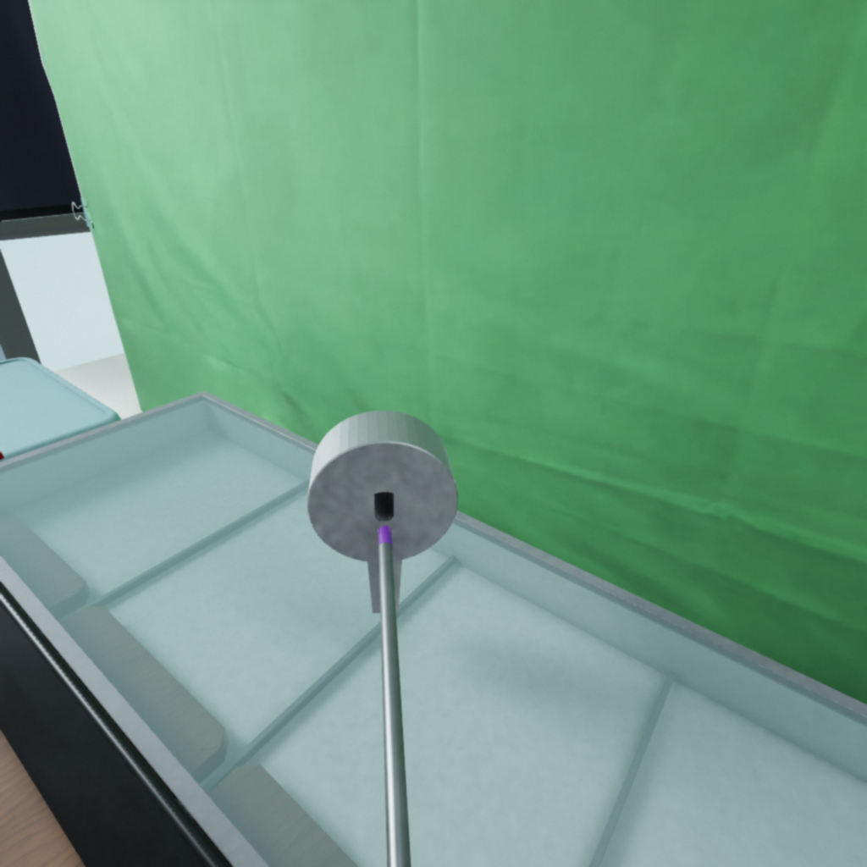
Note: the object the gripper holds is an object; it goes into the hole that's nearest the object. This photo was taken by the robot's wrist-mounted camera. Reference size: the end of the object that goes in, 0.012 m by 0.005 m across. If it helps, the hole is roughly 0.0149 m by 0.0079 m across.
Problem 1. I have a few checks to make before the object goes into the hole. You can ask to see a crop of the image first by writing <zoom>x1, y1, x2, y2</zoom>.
<zoom>290, 460, 460, 630</zoom>
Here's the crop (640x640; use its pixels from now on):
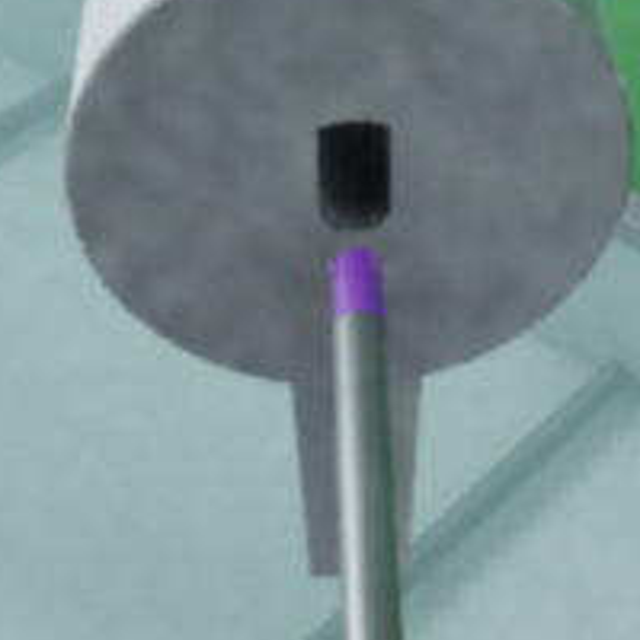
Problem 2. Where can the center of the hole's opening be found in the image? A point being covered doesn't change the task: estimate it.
(354, 177)
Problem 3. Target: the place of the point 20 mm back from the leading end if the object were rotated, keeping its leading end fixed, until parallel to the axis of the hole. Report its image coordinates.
(367, 422)
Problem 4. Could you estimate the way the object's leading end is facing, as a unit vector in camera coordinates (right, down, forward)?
[-0.11, -0.49, 0.86]
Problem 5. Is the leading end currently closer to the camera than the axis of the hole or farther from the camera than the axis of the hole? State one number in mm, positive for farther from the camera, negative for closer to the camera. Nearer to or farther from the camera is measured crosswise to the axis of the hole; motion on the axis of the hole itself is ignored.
5.4
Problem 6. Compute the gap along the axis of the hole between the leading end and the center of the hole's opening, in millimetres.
12.2
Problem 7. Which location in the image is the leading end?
(359, 287)
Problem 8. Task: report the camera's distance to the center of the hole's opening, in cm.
22.1 cm
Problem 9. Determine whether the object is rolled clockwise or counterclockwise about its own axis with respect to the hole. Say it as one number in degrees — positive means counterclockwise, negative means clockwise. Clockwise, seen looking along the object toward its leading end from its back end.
5
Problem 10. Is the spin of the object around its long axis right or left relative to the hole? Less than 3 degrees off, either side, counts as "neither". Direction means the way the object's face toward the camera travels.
left
